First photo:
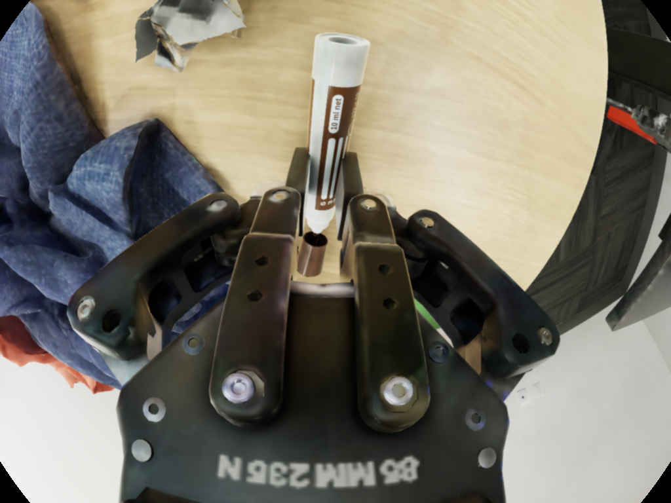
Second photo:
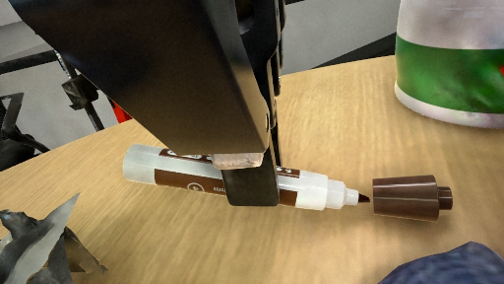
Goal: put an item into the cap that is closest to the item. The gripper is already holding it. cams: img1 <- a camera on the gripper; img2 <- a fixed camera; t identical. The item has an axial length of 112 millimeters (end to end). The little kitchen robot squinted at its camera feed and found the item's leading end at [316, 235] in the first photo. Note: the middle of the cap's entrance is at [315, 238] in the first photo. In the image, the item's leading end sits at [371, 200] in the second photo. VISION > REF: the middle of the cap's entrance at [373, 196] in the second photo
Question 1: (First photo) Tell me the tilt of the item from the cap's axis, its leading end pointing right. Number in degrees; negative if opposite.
5
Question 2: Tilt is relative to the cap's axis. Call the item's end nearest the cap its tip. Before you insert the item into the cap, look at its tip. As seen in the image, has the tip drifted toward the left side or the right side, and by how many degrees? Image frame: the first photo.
The right side, 5 degrees
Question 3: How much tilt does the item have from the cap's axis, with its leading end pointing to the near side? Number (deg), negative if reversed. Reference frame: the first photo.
-18
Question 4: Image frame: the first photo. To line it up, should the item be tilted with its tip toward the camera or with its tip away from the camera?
Tilt it 18° with its tip toward the camera.
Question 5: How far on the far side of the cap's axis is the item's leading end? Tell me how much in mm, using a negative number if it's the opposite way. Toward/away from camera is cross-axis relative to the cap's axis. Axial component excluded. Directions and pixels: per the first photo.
3
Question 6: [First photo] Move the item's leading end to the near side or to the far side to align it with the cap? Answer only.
Near side
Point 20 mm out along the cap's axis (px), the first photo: [323, 211]
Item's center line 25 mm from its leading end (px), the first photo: [320, 207]
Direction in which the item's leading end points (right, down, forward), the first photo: [-0.12, 0.53, 0.84]
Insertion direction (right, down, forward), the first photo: [-0.25, 0.75, 0.62]
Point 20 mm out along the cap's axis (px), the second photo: [326, 195]
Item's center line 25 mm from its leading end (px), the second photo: [314, 191]
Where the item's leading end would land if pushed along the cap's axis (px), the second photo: [373, 200]
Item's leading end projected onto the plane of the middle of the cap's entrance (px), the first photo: [316, 236]
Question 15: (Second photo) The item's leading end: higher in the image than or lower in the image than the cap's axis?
Lower
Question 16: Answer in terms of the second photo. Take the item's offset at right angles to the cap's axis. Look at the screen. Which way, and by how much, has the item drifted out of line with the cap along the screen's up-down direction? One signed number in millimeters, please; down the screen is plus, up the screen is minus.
+2 mm
